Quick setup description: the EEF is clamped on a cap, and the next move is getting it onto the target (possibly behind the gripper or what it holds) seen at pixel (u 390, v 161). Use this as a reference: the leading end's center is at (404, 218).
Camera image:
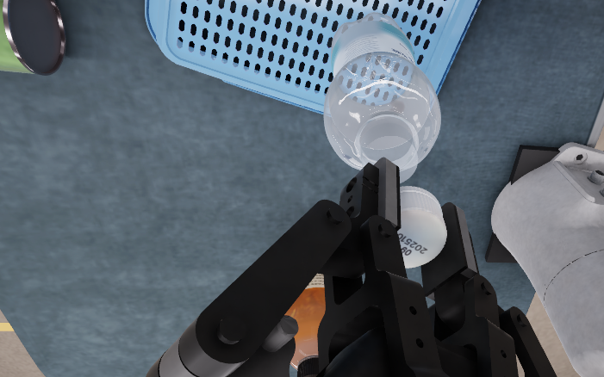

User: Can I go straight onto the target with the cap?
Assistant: No. Move the cap 1.9 mm to the left and 10.8 mm toward the viewer. Then guide it straight on.

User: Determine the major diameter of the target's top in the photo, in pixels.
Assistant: 57

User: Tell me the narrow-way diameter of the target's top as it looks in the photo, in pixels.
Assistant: 49

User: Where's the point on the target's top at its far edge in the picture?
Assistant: (394, 185)

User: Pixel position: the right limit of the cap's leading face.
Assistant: (441, 210)

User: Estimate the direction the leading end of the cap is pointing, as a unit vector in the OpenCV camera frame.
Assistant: [-0.15, -0.58, 0.80]

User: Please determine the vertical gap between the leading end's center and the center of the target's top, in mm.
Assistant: 28.2
